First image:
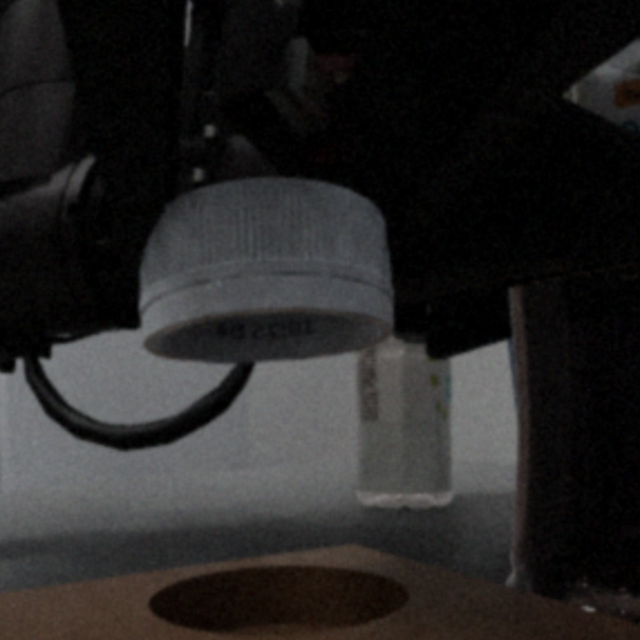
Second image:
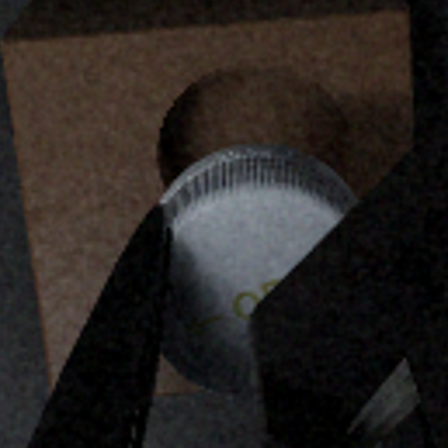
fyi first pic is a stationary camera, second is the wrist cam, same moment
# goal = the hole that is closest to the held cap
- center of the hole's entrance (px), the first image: (278, 593)
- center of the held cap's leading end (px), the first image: (268, 341)
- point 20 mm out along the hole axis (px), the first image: (273, 432)
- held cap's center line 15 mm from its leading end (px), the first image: (262, 226)
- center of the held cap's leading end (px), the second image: (258, 245)
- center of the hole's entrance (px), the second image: (255, 154)
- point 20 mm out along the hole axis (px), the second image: (258, 208)
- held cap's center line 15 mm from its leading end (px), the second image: (262, 296)
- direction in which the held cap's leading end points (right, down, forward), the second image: [-0.08, -0.18, 0.98]
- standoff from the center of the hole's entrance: 0.0311 m
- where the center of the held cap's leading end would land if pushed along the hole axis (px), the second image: (253, 155)
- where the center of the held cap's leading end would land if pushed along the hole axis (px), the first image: (277, 594)

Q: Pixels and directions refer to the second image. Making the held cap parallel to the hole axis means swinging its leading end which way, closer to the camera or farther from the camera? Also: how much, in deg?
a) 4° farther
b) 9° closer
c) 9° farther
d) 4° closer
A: d

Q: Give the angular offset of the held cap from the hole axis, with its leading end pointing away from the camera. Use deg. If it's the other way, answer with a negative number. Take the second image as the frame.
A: 4

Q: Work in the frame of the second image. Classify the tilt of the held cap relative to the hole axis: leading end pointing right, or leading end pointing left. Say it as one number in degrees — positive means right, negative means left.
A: 0

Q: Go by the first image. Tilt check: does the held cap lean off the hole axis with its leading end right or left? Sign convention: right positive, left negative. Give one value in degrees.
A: 1
